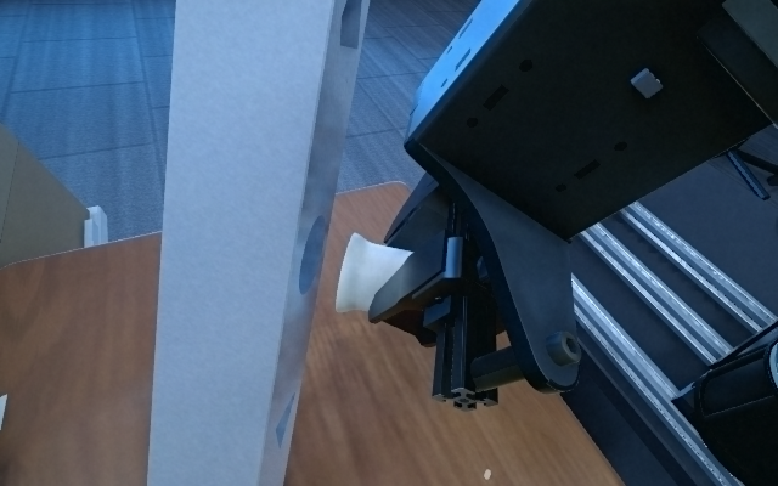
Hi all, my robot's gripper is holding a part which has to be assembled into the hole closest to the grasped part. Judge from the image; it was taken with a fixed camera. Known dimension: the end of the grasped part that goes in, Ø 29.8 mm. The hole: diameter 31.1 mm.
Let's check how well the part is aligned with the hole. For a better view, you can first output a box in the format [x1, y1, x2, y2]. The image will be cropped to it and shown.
[230, 160, 430, 360]
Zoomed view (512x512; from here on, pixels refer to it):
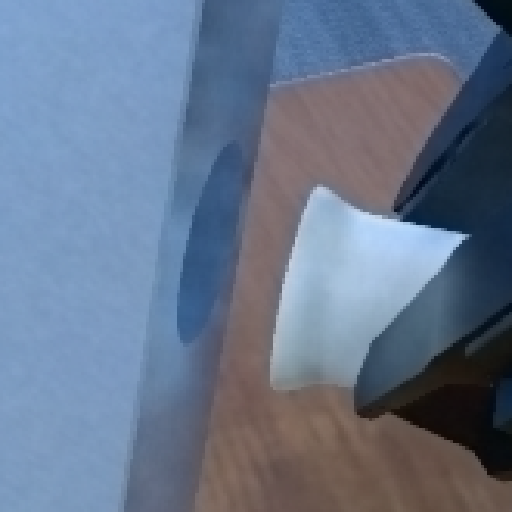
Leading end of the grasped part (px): (297, 287)
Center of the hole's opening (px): (212, 242)
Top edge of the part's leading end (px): (319, 186)
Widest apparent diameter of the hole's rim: 211 px
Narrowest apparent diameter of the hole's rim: 45 px
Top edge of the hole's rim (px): (237, 141)
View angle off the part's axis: 83.0°
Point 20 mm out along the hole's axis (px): (342, 272)
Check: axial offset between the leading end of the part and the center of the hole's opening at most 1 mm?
No
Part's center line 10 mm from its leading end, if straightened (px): (364, 302)
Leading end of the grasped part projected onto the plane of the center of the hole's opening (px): (201, 265)
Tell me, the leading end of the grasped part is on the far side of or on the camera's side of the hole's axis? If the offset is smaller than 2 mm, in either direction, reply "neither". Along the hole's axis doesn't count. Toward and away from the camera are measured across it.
Camera's side
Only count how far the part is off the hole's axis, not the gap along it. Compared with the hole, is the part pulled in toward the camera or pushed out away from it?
Pulled in
